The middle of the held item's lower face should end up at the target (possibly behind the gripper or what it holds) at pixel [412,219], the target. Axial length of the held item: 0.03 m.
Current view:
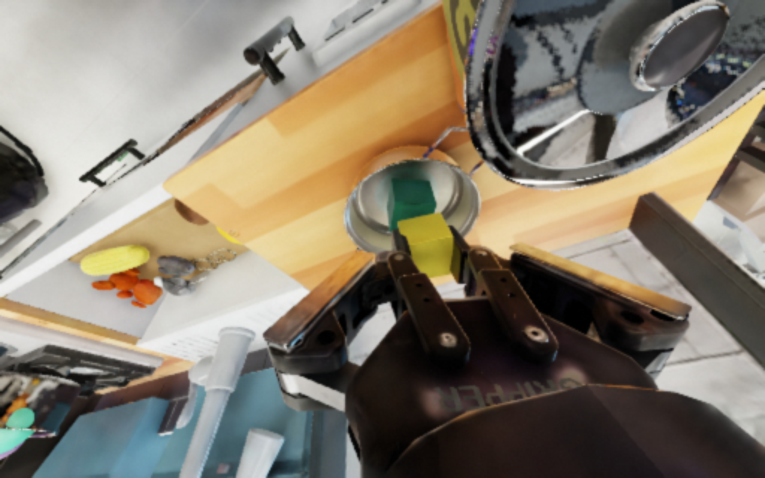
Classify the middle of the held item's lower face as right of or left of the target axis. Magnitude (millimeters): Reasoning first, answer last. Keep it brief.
Leading end at (421, 234), target at (412, 219)
Gap along the axis ≈ 13.6 mm
Pushed straight on, it lands at (418, 220)
Its miss has a component of 5.6 px right
Scale that way ≈ 1.39 px/mm
Offset = 5.6 / 1.39 = 4.0 mm
Answer: 4.0 mm right
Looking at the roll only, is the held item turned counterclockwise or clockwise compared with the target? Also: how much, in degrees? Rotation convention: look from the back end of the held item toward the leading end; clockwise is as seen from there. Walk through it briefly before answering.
Across its leading end, its midline runs from (400, 238) to (441, 229)
Matched to the target, that would run from (400, 233) to (441, 235)
So it's rolled about 17° counterclockwise
Answer: 17° counterclockwise
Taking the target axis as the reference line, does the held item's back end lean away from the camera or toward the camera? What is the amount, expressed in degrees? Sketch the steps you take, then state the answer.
If it were straight, the held item would be seen about 48° from end-on
It's seen about 35° from end-on
Its back end leans 48 - 35 = 13° toward the camera, so its leading end points away from the camera
Answer: 13° toward
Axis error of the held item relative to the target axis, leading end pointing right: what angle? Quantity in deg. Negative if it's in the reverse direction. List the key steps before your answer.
Leading end at (421, 234)
20 mm back along its center line: (427, 251)
If it were straight, that would be at (426, 256)
The difference has a component of 2.1 px right
At about 1.59 px/mm, that's 2.1 / 1.59 = 1.3 mm
Its back end leans asin(1.3 / 20) = 4° that way, so its leading end points left
Answer: -4
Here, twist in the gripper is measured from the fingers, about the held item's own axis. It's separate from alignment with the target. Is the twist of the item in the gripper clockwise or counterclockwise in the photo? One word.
counterclockwise
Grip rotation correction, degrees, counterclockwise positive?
-10°
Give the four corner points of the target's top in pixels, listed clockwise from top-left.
(394, 202), (437, 204), (427, 234), (389, 232)
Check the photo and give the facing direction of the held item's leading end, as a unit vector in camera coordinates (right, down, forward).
[-0.07, -0.56, 0.83]
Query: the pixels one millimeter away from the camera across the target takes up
1.0
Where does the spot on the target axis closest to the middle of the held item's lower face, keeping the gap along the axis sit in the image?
(414, 233)
